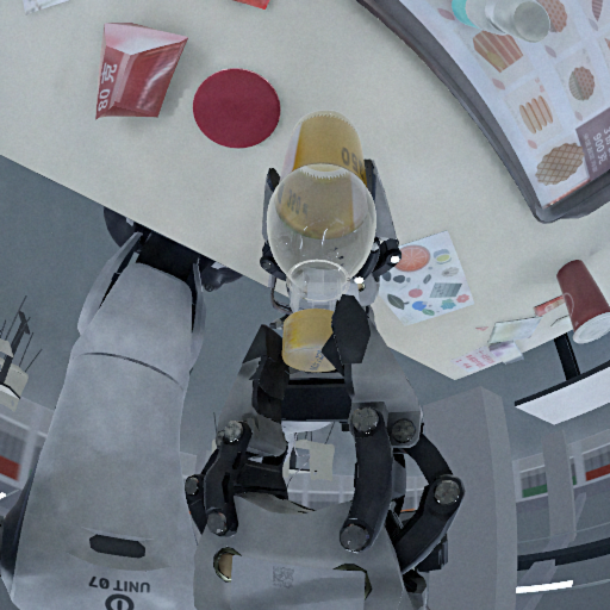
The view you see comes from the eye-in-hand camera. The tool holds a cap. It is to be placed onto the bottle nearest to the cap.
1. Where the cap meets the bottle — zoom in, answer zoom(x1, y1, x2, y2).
zoom(250, 250, 370, 370)
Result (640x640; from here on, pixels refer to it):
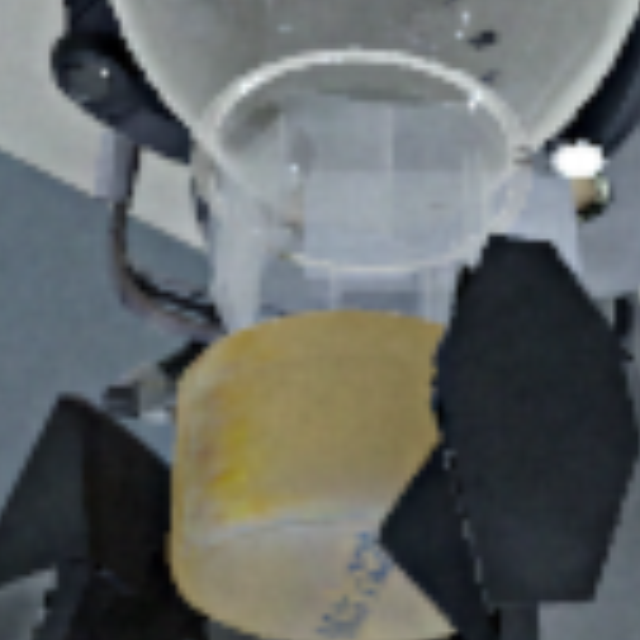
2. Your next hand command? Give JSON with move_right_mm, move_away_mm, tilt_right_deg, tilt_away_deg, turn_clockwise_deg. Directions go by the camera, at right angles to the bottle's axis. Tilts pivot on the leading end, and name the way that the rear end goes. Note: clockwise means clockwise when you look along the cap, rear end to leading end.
{"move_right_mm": -0.1, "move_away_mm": -4.3, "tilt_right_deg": -1, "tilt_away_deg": -1, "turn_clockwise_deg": 0}
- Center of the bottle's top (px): (353, 319)
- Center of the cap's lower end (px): (351, 401)
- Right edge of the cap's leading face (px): (525, 404)
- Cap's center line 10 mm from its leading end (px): (350, 508)
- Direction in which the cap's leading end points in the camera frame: [0.03, -0.83, 0.55]
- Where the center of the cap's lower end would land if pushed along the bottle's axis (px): (354, 346)
